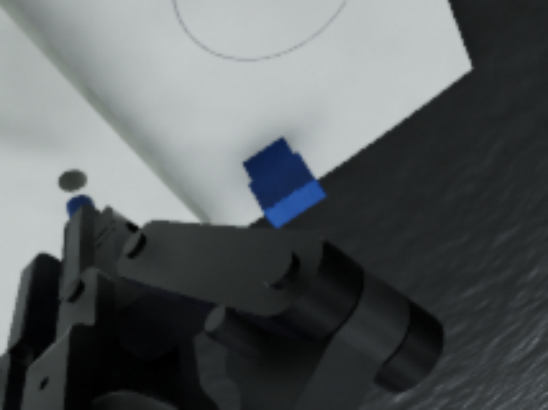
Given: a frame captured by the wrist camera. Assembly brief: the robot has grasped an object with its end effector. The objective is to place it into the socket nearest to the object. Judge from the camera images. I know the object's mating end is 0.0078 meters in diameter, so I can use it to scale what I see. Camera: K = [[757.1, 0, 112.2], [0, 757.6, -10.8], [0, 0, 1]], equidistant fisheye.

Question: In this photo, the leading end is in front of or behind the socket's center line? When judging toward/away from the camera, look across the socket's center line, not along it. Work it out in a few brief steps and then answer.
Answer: Leading end at (79, 203), socket at (72, 181)
Gap along the axis ≈ 20.0 mm
Pushed straight in, it lands at (66, 157)
Its miss has a component of 24.4 px toward the viewer
Scale that way ≈ 2.44 px/mm
Offset = 24.4 / 2.44 = 10.0 mm
=> In front
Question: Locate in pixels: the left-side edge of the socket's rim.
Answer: (58, 185)
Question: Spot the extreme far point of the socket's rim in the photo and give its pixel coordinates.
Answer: (75, 191)
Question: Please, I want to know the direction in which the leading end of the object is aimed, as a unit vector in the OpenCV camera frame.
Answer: [-0.23, -0.47, 0.85]
